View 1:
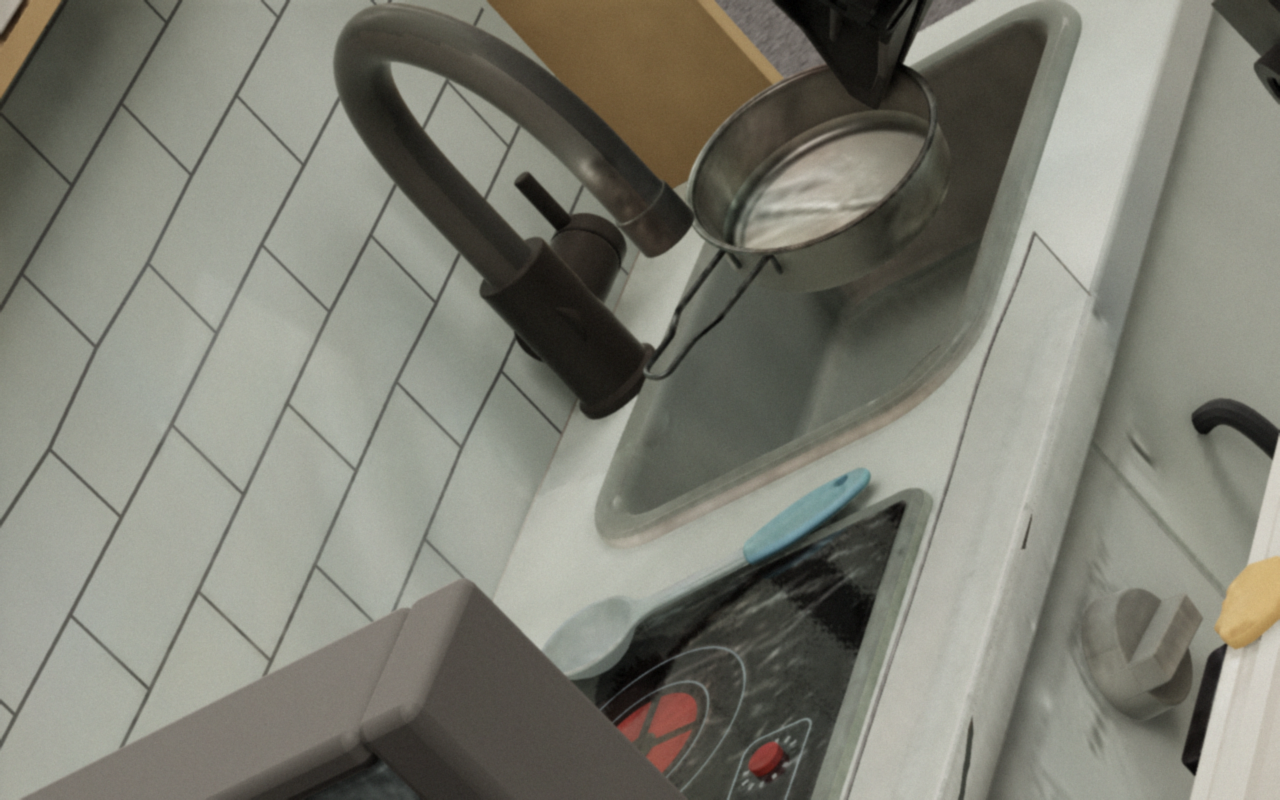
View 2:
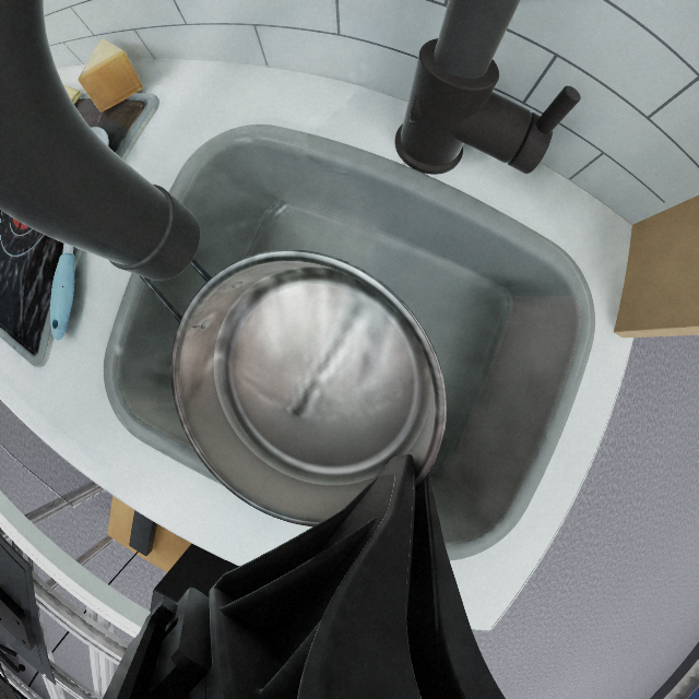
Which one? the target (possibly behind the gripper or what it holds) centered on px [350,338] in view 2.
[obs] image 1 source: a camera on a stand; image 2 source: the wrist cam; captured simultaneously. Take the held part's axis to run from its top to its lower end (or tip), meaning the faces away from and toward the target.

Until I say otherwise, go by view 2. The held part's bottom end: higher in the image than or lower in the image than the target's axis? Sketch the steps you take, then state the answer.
Lower end at [316, 381], target at [350, 338]
Gap along the axis ≈ 18.6 mm
Pushed straight in, it lands at [320, 377]
Its miss has a component of 39.4 px toward the bottom of the picture
Scale that way ≈ 2.24 px/mm
Offset = 39.4 / 2.24 = 17.6 mm
Answer: lower
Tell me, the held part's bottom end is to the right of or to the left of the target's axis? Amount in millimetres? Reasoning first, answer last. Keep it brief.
Lower end at [316, 381], target at [350, 338]
Gap along the axis ≈ 18.6 mm
Pushed straight in, it lands at [320, 377]
Its miss has a component of 30.2 px left
Scale that way ≈ 2.24 px/mm
Offset = 30.2 / 2.24 = 13.5 mm
Answer: left, 13.5 mm
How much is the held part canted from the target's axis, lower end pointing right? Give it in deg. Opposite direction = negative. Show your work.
Lower end at [316, 381]
30 mm back along its center line: [285, 410]
If it were straight, that would be at [306, 390]
The difference has a component of 22.1 px left
At about 3.17 px/mm, that's 22.1 / 3.17 = 7.0 mm
Its top leans asin(7.0 / 30) = 13° that way, so its lower end points right
Answer: 13
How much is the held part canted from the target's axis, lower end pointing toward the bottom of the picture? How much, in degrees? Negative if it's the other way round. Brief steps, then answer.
Lower end at [316, 381]
30 mm back along its center line: [285, 410]
If it were straight, that would be at [306, 390]
The difference has a component of 21.1 px toward the bottom of the picture
At about 3.18 px/mm, that's 21.1 / 3.18 = 6.6 mm
Its top leans asin(6.6 / 30) = 13° that way, so its lower end points toward the top of the picture
Answer: -13
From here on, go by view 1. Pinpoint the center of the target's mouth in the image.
[833, 258]
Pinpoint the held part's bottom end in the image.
[841, 209]
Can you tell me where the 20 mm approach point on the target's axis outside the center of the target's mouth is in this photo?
[799, 220]
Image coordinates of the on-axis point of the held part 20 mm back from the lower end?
[819, 171]
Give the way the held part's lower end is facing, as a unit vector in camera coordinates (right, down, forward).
[0.43, 0.67, 0.61]
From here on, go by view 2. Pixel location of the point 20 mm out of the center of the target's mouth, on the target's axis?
[350, 336]
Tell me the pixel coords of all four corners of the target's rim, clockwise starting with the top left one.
[219, 127], [596, 281], [484, 559], [104, 400]
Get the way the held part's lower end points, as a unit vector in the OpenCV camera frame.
[0.24, -0.22, 0.95]
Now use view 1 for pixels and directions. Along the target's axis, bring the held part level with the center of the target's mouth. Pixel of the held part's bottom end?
[873, 245]
